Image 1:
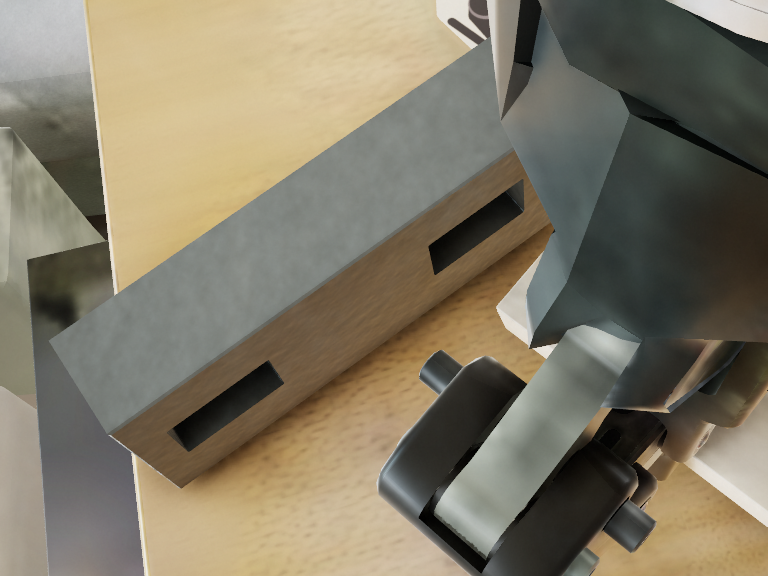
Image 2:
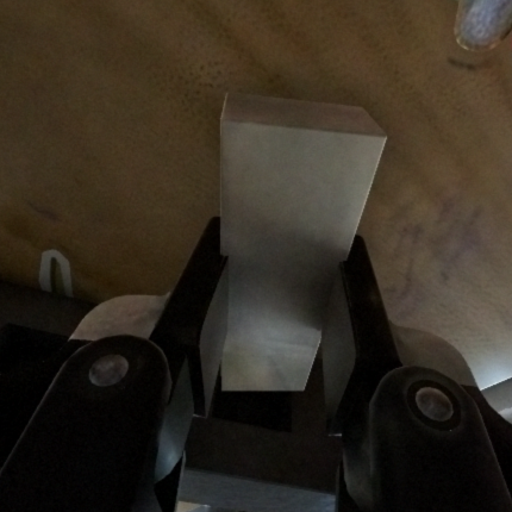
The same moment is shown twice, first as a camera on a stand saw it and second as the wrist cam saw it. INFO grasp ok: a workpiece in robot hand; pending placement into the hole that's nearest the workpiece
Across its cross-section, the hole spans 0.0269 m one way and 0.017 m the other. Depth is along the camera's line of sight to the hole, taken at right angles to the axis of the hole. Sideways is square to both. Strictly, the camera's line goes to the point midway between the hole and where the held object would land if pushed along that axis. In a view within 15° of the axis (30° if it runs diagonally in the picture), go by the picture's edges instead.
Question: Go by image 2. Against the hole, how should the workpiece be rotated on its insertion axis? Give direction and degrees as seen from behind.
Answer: Clockwise 6.6°
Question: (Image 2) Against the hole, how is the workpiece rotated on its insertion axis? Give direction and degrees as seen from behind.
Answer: Anticlockwise 6.6°
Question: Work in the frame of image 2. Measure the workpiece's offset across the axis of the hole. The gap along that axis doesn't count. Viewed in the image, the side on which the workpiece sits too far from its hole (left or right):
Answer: Left
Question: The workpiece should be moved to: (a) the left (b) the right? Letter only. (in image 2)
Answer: b
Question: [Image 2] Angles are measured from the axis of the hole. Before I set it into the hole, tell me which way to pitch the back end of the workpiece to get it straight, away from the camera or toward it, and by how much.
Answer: Away from the camera by 7.5°
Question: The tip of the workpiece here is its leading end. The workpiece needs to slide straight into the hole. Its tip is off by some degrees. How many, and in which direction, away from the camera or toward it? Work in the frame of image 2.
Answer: 7.5 degrees, away from the camera.
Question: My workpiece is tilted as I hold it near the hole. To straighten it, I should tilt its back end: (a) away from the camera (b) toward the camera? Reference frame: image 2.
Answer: a
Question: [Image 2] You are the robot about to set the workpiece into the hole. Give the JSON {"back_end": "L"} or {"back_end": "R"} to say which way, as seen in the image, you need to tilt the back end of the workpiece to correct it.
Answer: {"back_end": "R"}
